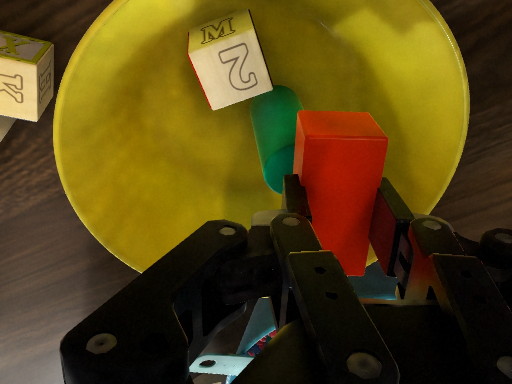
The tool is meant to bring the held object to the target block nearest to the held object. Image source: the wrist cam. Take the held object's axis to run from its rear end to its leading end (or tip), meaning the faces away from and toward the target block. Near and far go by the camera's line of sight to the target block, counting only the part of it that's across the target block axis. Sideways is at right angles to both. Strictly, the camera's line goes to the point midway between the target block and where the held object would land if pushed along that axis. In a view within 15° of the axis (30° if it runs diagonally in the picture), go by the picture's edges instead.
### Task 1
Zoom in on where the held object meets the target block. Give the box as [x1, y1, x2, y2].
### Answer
[200, 50, 430, 280]
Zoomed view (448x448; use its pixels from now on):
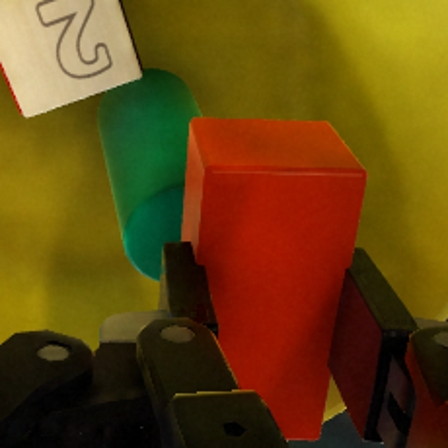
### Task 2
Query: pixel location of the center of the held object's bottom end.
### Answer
(244, 248)
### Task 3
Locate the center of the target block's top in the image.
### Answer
(185, 237)
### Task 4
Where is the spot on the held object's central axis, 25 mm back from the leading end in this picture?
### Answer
(262, 304)
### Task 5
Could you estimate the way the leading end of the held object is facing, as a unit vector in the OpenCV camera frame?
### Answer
[0.00, -0.47, 0.89]
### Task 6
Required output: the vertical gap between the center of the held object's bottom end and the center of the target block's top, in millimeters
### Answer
8.2 mm
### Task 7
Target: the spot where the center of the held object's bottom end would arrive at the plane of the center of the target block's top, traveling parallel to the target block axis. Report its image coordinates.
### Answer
(236, 227)
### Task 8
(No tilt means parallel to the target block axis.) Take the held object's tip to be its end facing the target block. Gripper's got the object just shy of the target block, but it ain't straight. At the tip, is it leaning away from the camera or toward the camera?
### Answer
Away
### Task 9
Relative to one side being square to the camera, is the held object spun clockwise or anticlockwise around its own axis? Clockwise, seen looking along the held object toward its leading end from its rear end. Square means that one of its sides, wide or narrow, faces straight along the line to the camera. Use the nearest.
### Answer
clockwise
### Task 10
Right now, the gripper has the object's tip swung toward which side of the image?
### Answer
Right
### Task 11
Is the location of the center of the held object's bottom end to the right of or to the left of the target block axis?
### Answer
right
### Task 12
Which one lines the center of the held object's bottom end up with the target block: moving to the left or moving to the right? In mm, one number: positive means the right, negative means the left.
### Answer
-11.5
